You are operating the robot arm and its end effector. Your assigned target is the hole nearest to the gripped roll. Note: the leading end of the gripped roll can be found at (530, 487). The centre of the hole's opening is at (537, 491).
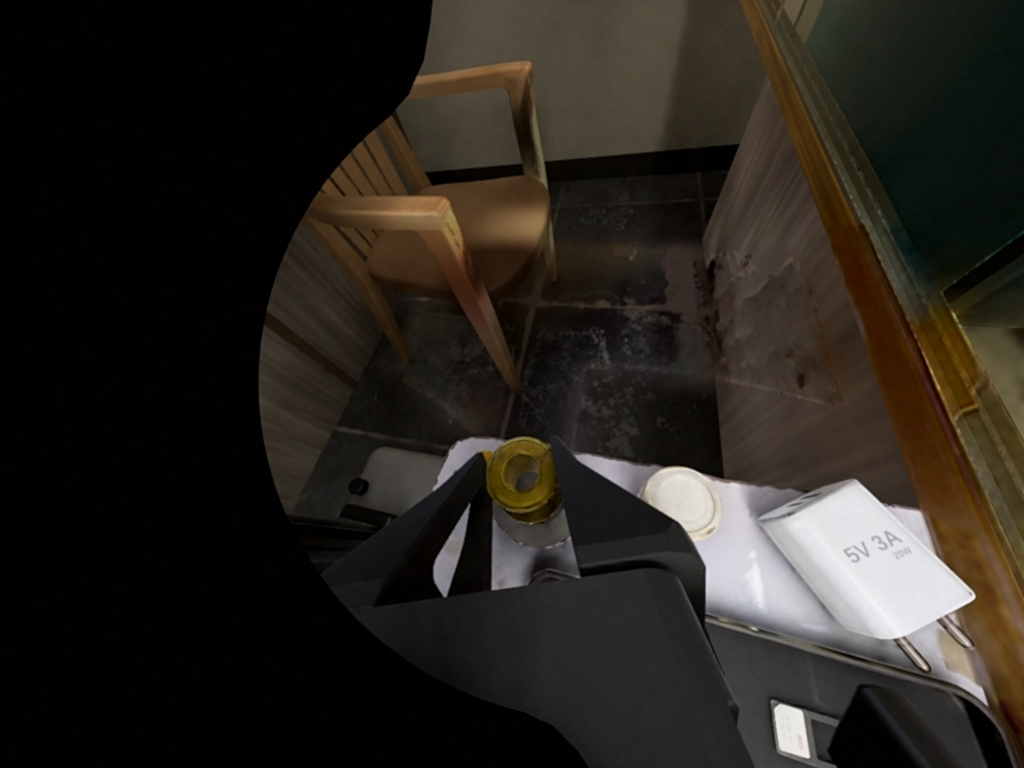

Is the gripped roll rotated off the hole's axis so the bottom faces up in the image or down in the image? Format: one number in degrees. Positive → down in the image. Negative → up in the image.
7

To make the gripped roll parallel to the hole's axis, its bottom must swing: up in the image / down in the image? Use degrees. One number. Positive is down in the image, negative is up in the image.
-7

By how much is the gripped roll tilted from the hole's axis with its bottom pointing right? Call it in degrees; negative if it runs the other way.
4

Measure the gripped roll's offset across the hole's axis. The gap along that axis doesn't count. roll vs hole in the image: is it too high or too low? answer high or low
low

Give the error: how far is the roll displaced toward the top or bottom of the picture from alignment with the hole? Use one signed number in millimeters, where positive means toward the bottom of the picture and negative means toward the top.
+2.8 mm

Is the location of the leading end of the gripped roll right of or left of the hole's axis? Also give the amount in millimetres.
Left, 0.2 mm

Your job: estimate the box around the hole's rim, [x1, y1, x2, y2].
[508, 461, 567, 523]

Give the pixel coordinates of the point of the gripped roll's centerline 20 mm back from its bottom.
(520, 471)

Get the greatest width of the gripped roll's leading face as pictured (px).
69 px

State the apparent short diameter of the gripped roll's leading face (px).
66 px

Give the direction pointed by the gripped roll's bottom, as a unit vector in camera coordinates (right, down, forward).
[0.25, 0.58, 0.78]

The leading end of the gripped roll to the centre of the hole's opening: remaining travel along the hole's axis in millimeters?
Can't tell exactly from nearly end-on: probably 17 to 36 mm. A side view would settle it.

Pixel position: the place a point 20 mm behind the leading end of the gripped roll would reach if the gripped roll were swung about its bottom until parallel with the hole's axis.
(523, 477)

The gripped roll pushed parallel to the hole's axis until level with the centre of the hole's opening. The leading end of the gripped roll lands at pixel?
(536, 496)
